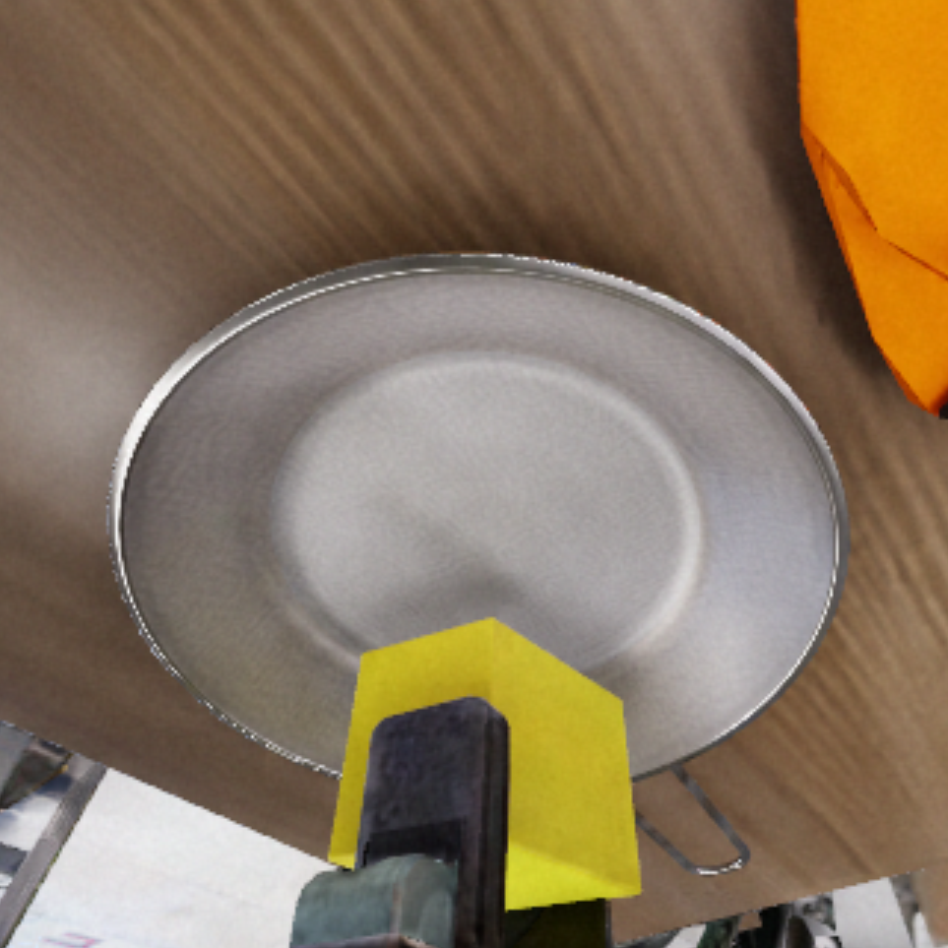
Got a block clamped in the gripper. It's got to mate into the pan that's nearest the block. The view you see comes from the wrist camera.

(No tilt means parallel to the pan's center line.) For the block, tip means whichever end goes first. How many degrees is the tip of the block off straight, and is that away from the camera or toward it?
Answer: 5.7°, toward the camera
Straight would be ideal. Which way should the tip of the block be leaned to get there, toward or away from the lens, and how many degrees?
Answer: Away from the lens, 5.7°
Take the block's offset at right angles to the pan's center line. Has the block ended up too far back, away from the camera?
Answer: Yes
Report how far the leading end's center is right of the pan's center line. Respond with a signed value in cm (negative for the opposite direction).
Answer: 0.35
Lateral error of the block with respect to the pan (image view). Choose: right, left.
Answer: Right
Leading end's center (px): (498, 677)
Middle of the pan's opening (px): (481, 630)
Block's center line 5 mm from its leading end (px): (497, 698)
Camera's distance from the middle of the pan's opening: 13.5 cm
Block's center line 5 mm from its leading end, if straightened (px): (497, 697)
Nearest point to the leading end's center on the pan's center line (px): (480, 653)
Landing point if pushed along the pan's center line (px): (498, 655)
